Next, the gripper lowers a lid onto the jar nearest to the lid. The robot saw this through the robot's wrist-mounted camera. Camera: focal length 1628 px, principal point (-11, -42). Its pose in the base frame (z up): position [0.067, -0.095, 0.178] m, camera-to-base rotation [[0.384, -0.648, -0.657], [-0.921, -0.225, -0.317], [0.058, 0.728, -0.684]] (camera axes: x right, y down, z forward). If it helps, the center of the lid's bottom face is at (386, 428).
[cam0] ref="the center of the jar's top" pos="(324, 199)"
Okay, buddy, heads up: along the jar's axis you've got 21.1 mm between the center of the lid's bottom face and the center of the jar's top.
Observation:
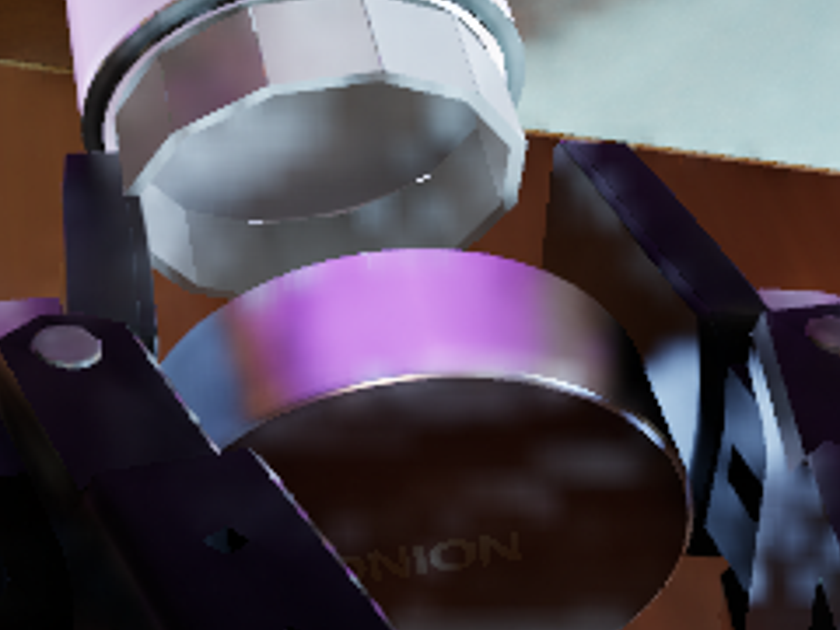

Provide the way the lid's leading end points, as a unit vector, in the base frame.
[-0.17, -0.14, -0.98]

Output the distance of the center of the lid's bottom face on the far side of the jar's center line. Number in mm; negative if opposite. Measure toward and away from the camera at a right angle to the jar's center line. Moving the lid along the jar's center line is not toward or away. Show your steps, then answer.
Leading end at (386, 428), jar at (324, 199)
Gap along the axis ≈ 21.1 mm
Pushed straight on, it lands at (336, 223)
Its miss has a component of 25.9 px to the far side
Scale that way ≈ 5.85 px/mm
Offset = 25.9 / 5.85 = 4.4 mm
=> 4.4

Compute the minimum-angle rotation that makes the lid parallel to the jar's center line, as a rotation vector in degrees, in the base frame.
[8, -10, 0]

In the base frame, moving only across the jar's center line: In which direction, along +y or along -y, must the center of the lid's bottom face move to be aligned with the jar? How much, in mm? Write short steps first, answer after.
Move right ≈ -0.6 mm, along [0.63, -0.78, 0.00]
Move to the far side ≈ -4.4 mm, along [-0.78, -0.63, 0.00]
y: -0.6 × -0.78 + -4.4 × -0.63 = 3.2 mm
=> 3.2 mm +y

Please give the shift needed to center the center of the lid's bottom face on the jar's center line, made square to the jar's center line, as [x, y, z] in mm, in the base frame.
[3.1, 3.2, 0.0]

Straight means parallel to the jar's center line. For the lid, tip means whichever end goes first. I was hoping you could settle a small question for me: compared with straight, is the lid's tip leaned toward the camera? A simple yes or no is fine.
No

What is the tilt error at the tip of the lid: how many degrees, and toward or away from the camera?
13° away from the camera

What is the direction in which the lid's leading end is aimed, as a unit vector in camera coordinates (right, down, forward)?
[0.00, -0.57, 0.82]
